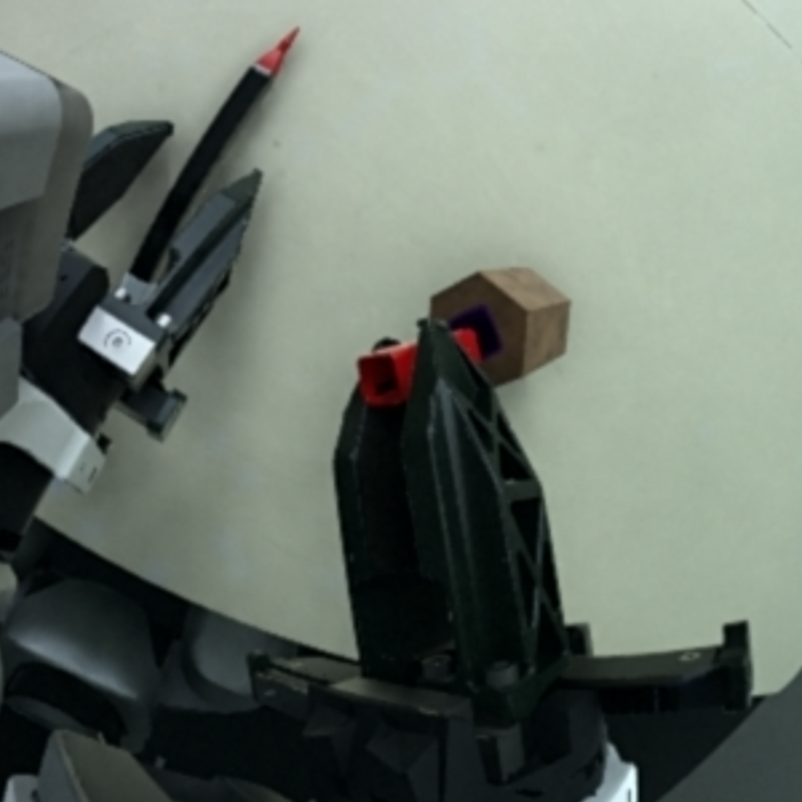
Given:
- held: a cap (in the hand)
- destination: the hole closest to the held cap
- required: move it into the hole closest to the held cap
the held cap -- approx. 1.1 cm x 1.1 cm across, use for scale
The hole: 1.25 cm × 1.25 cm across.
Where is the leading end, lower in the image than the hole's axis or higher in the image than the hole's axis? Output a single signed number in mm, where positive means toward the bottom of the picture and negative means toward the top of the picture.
3
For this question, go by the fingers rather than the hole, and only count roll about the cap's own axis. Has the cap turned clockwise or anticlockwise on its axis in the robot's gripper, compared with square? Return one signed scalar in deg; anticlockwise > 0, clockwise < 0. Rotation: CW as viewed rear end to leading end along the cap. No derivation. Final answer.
-13
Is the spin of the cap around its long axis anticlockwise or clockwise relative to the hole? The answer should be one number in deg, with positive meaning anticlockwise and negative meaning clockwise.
-13
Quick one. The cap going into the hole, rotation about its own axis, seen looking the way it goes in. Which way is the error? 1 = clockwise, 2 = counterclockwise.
1
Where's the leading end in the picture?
(463, 349)
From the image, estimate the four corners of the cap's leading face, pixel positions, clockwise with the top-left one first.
(443, 333), (475, 327), (483, 365), (450, 369)
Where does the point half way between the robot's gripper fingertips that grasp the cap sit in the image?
(407, 330)
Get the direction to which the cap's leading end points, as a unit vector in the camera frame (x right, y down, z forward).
[0.55, -0.17, 0.81]
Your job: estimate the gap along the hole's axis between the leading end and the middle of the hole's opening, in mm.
7
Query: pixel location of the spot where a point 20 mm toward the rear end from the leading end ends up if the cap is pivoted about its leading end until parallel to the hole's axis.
(419, 363)
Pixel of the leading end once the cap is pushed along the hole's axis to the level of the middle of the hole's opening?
(476, 344)
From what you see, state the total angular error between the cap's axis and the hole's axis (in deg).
1
